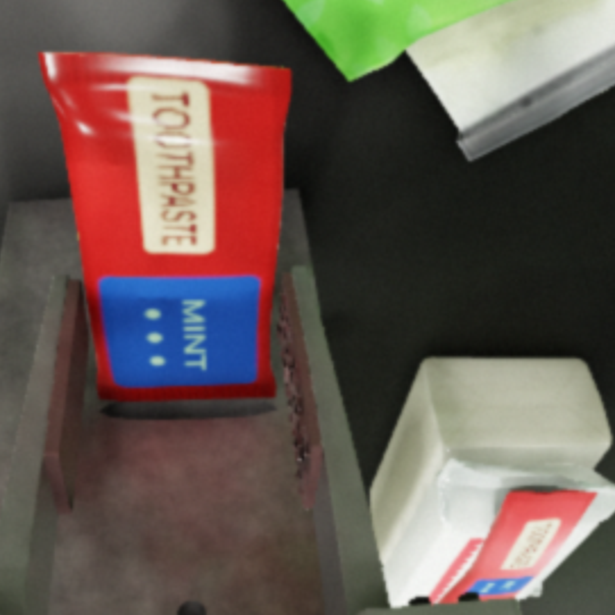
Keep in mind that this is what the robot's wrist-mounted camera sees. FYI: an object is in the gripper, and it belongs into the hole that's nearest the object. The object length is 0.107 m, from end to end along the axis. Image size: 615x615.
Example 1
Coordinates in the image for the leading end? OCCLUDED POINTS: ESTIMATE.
(187, 398)

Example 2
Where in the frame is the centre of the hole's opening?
(188, 409)

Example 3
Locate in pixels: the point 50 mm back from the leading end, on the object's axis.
(178, 268)

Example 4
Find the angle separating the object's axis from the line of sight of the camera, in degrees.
36°

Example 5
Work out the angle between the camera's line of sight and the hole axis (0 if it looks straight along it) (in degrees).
34°

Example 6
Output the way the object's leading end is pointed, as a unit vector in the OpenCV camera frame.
[0.09, 0.59, 0.80]

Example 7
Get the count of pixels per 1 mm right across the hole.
3.7

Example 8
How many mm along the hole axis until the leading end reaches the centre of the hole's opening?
1.5 mm

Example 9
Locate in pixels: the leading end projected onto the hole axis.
(187, 406)

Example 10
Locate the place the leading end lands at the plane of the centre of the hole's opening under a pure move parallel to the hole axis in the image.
(187, 402)

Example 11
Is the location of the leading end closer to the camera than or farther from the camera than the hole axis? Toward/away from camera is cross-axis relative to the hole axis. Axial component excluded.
Farther

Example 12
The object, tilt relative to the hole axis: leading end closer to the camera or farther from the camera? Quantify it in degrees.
0°

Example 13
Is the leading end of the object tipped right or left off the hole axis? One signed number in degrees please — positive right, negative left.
1
